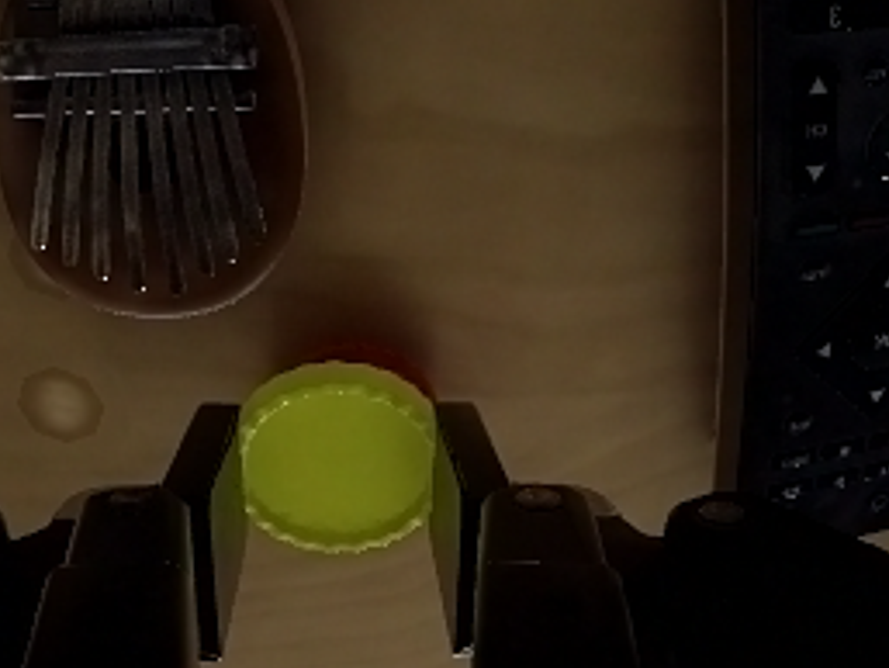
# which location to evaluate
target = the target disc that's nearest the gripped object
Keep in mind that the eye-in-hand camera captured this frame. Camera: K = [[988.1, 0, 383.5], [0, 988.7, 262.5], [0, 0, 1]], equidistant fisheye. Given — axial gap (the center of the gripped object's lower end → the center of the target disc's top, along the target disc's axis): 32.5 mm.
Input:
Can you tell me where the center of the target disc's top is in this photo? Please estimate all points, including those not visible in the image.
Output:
(358, 435)

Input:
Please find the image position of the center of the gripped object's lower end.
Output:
(338, 448)

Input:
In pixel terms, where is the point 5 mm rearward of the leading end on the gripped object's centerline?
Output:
(337, 470)

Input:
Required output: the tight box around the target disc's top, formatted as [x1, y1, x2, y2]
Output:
[273, 363, 442, 499]

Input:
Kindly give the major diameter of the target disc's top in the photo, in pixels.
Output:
170 px

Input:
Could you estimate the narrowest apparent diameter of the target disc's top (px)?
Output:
135 px

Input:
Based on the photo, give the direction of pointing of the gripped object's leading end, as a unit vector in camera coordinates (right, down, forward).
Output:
[-0.03, -0.46, 0.89]

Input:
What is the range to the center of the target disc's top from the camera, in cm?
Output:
18.6 cm

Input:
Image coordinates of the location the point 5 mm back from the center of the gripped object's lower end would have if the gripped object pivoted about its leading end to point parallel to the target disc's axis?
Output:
(337, 469)

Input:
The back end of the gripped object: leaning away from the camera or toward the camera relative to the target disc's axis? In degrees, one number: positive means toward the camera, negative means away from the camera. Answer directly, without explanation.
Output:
-1

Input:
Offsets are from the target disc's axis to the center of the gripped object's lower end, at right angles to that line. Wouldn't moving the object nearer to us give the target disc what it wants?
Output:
No

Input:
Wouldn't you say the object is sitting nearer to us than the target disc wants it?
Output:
Yes
